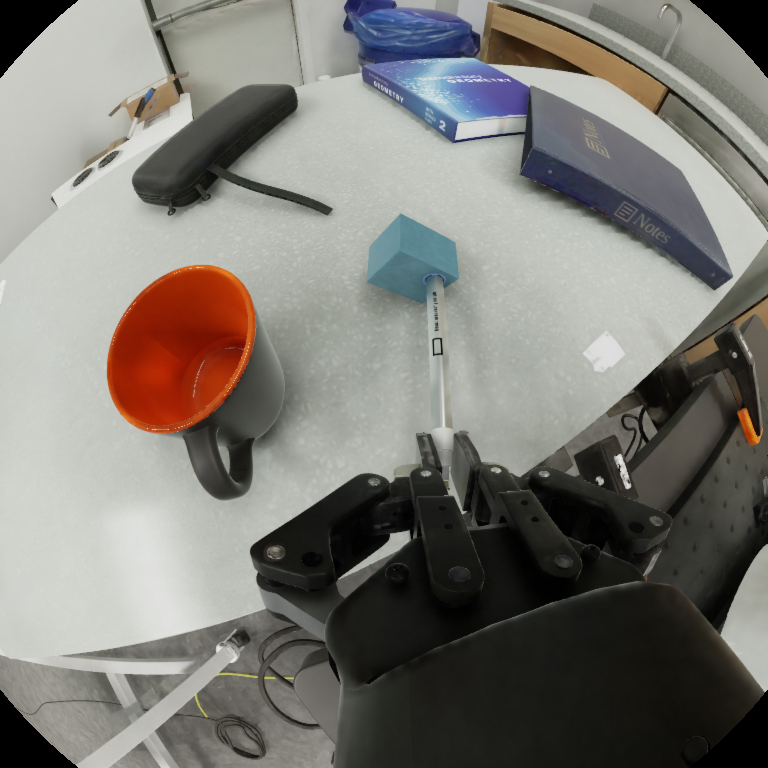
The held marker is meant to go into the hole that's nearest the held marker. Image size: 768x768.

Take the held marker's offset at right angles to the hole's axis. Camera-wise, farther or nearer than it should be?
Nearer
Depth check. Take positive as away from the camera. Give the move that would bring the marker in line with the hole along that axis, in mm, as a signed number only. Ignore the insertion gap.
+3
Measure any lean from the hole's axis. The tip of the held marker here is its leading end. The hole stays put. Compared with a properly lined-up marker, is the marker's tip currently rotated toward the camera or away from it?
The tip is rotated 7° away from the camera.
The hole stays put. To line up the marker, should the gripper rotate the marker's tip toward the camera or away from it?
Rotate the tip 7° toward the camera.
